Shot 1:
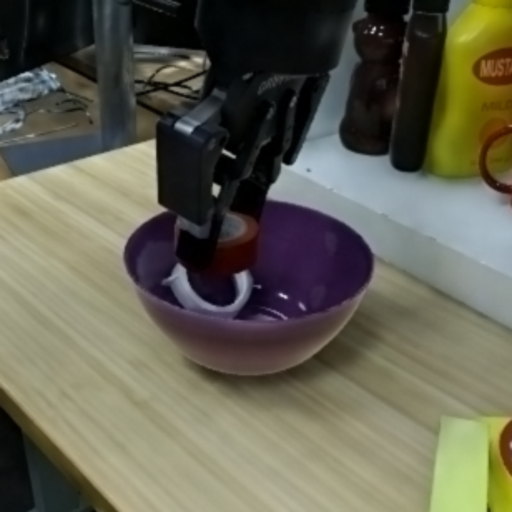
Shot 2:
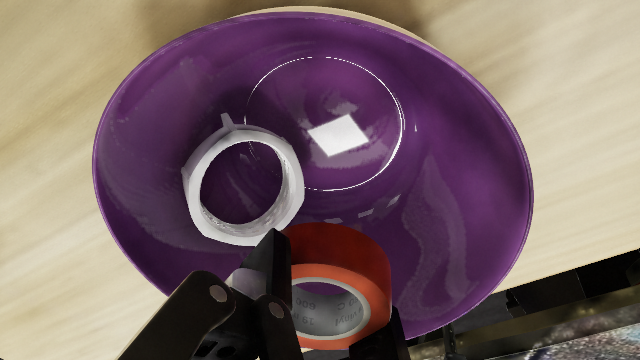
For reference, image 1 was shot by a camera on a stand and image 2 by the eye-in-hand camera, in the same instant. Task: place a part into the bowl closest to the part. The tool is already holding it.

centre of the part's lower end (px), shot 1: (217, 254)
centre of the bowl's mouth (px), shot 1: (248, 250)
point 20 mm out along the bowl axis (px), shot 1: (250, 221)
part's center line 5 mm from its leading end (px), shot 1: (217, 247)
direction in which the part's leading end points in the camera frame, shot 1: [-0.01, 0.87, 0.50]
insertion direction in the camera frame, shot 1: [-0.03, 0.87, 0.49]
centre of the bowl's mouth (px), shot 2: (306, 225)
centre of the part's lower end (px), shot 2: (323, 268)
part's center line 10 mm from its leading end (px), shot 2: (321, 289)
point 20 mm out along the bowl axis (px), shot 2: (299, 267)
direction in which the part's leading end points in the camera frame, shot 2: [0.09, -0.63, 0.77]
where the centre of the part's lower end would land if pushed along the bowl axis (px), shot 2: (323, 265)
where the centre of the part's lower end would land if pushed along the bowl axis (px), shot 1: (217, 257)
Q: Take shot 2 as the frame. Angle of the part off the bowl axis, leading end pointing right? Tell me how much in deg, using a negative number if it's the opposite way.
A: -0.6
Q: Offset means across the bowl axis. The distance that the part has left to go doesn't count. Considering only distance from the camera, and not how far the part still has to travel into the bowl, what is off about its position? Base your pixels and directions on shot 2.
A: It is too far from the camera
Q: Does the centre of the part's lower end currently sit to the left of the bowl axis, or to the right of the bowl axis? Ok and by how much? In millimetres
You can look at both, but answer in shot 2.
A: 9 mm right
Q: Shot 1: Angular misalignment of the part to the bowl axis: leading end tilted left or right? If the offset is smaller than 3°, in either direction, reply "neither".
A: neither
